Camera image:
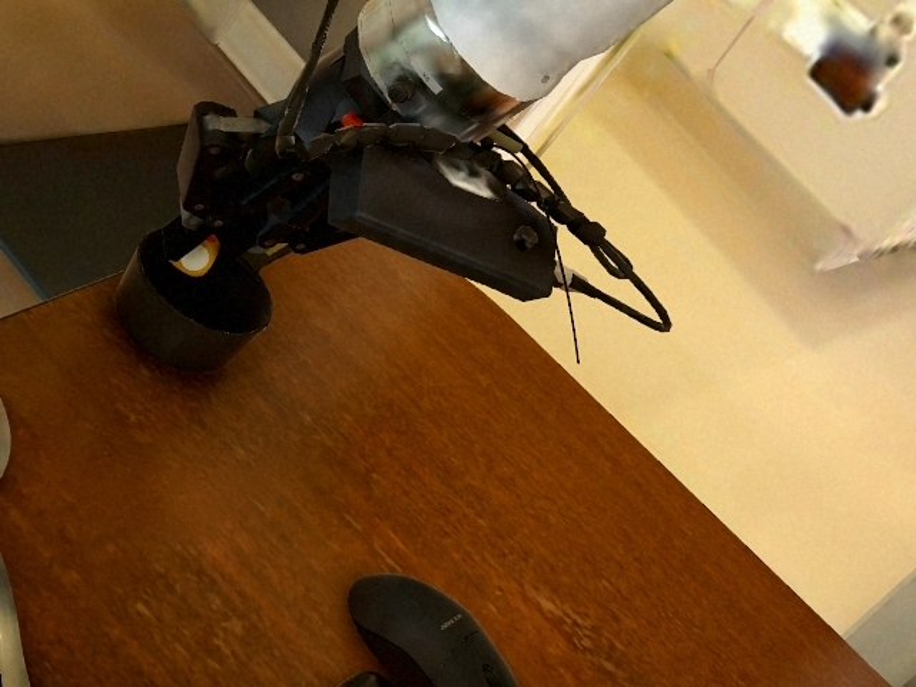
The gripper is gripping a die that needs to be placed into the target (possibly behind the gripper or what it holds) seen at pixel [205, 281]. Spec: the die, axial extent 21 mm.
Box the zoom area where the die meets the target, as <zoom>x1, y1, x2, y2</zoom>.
<zoom>50, 40, 420, 410</zoom>
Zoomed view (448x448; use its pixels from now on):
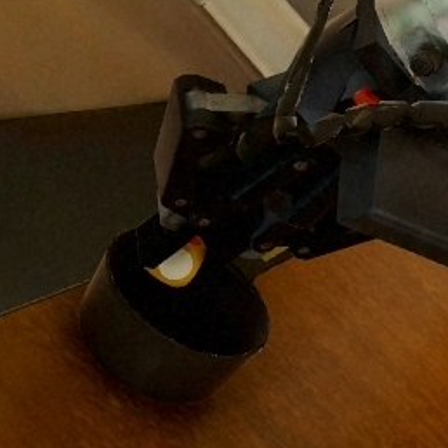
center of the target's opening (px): (188, 292)
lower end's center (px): (161, 273)
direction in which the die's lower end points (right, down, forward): [-0.56, 0.78, 0.27]
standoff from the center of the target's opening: 2.4 mm
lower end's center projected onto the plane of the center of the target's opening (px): (158, 277)

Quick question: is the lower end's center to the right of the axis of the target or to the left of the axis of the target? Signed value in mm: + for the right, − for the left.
-14.4

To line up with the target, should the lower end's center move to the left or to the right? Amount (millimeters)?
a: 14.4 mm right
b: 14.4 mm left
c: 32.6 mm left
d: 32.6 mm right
a

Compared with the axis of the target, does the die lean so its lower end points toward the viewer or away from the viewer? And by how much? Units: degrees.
toward, 14°

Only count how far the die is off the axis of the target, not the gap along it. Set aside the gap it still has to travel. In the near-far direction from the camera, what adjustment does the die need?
Move it farther from the camera.

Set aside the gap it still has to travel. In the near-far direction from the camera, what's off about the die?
It's too near the camera.
